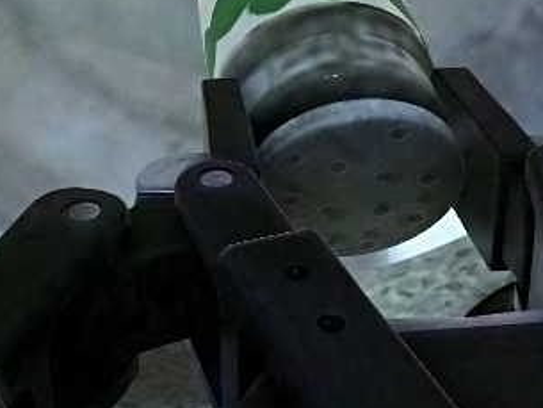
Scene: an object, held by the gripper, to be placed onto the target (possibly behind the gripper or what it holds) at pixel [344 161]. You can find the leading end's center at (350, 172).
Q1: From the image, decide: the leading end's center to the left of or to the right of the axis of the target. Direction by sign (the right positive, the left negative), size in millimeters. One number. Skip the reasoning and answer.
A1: 1
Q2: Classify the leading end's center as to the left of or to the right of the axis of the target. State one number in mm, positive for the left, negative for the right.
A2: -1
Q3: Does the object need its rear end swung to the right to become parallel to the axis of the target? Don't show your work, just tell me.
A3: yes
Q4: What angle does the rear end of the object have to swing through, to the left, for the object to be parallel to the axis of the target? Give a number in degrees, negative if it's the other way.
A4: -2.5
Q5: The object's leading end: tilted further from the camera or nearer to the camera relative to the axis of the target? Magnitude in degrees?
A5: nearer, 7.8 degrees
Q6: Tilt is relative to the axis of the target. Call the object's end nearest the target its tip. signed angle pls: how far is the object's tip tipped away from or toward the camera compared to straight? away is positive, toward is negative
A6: -7.8°
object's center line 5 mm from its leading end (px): (356, 194)
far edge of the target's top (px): (366, 234)
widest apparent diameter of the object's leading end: 219 px
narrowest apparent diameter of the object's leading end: 137 px
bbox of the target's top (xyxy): [234, 72, 453, 239]
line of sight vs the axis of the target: 43.9 degrees
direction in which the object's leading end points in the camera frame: [-0.08, -0.65, 0.76]
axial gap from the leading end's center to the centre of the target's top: 5 mm
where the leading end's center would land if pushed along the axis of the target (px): (344, 153)
